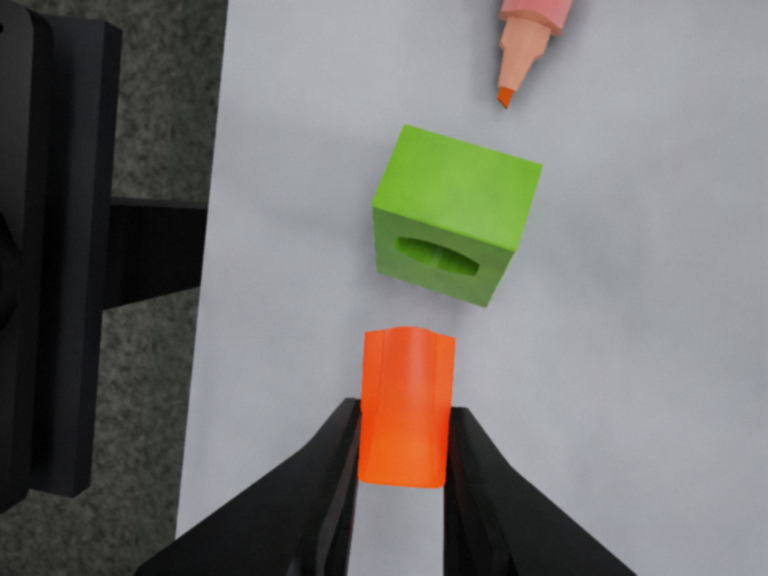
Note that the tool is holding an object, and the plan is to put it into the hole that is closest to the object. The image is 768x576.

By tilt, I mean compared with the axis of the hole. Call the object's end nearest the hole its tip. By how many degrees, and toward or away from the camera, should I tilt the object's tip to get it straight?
15 degrees, away from the camera.
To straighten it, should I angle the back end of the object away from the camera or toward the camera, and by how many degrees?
Toward the camera, 15 degrees
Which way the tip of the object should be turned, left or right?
It should be turned to the right.
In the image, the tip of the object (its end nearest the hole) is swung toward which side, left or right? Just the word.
left
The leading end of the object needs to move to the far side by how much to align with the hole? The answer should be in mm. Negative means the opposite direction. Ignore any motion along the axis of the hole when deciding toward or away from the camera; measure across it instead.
8.6
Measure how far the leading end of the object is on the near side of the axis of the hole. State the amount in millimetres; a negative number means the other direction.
8.6
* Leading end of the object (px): (410, 326)
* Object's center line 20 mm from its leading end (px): (406, 402)
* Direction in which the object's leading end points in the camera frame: [0.07, -1.00, 0.07]
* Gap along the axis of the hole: 25.4 mm
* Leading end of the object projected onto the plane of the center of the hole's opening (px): (440, 245)
